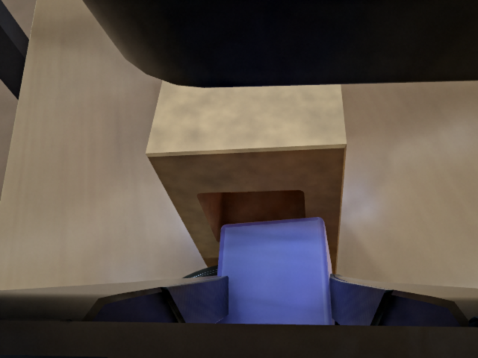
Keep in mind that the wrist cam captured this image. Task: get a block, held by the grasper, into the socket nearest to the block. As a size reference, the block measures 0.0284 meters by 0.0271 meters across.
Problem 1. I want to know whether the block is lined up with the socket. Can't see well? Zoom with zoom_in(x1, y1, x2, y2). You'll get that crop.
zoom_in(150, 98, 410, 358)
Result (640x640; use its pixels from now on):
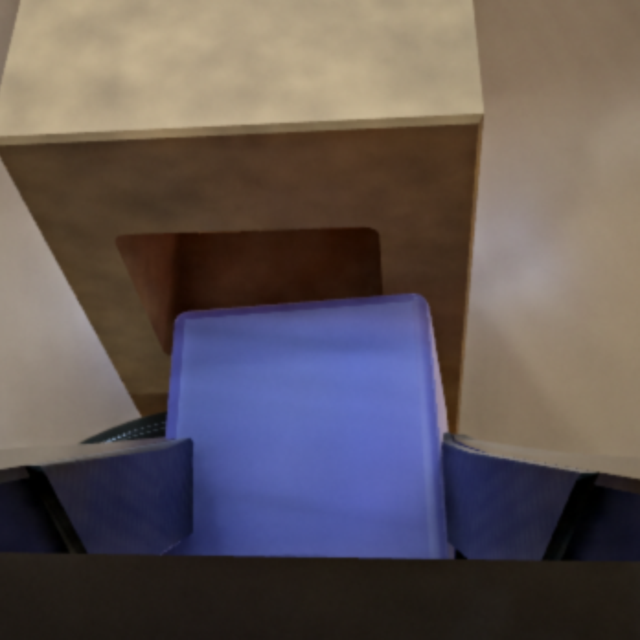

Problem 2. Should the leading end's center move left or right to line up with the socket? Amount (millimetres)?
Left, 6.9 mm

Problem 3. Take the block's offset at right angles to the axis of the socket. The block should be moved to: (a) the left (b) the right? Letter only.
a

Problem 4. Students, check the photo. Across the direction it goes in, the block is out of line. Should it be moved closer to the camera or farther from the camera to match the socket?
Closer

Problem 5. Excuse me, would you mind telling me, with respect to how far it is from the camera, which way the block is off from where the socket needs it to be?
Too far from the camera

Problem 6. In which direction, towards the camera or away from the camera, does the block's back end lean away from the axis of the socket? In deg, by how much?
Towards, 1°

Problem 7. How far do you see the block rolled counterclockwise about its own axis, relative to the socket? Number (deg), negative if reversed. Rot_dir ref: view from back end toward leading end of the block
5

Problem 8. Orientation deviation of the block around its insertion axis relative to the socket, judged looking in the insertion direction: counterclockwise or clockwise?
counterclockwise

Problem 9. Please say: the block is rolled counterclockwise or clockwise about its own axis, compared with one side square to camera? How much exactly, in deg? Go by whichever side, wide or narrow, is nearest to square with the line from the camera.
Counterclockwise, 9°

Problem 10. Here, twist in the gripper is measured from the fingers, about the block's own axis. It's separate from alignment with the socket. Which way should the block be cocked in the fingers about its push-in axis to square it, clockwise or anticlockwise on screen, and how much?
clockwise, 9°

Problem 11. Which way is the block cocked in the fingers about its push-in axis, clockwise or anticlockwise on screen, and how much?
anticlockwise, 9°

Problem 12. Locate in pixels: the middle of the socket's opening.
[259, 299]

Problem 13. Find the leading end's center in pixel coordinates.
[318, 358]

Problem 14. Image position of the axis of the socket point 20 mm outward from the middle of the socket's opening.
[252, 465]

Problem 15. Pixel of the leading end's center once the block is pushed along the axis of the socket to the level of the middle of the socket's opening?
[318, 314]
